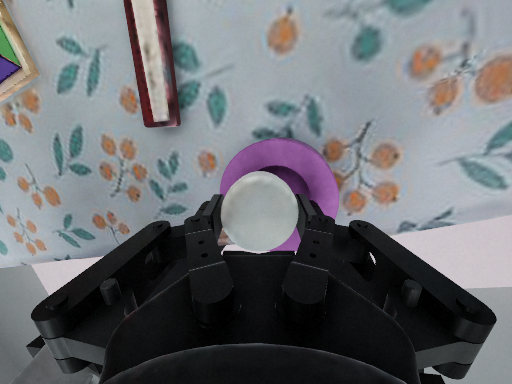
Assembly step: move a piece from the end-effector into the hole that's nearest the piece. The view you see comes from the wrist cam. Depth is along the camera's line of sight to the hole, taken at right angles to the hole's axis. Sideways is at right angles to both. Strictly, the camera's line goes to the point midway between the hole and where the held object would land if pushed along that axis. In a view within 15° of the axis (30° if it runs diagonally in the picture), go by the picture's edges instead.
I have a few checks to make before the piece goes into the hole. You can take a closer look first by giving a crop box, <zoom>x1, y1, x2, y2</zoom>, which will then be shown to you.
<zoom>150, 100, 340, 290</zoom>
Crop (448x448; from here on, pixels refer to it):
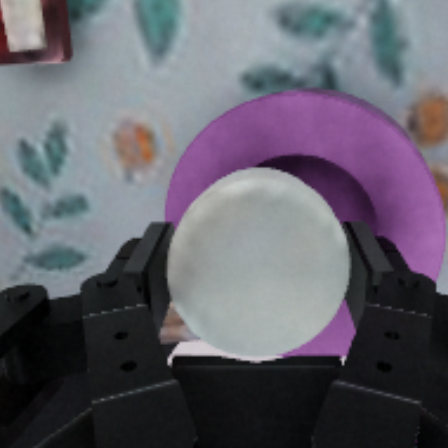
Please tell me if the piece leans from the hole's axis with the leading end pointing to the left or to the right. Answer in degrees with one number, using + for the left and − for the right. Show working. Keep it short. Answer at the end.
Leading end at [257, 240]
30 mm back along its center line: [256, 275]
If it were straight, that would be at [234, 275]
The difference has a component of 19.2 px to the right
At about 3.44 px/mm, that's 19.2 / 3.44 = 5.6 mm
Its rear end leans asin(5.6 / 30) = 11° that way, so its leading end points to the left
So: 11
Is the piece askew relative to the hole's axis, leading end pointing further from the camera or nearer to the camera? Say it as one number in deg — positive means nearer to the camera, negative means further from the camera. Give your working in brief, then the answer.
Leading end at [257, 240]
30 mm back along its center line: [256, 275]
If it were straight, that would be at [234, 275]
The difference has a component of 10.1 px nearer to the camera
At about 3.05 px/mm, that's 10.1 / 3.05 = 3.3 mm
Its rear end leans asin(3.3 / 30) = 6° that way, so its leading end points further from the camera
So: -6
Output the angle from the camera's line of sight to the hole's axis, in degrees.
21°
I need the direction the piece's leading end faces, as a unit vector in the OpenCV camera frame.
[0.03, -0.28, 0.96]
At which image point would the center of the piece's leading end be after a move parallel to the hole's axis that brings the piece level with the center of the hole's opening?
[261, 234]
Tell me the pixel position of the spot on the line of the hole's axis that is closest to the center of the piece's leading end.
[292, 244]
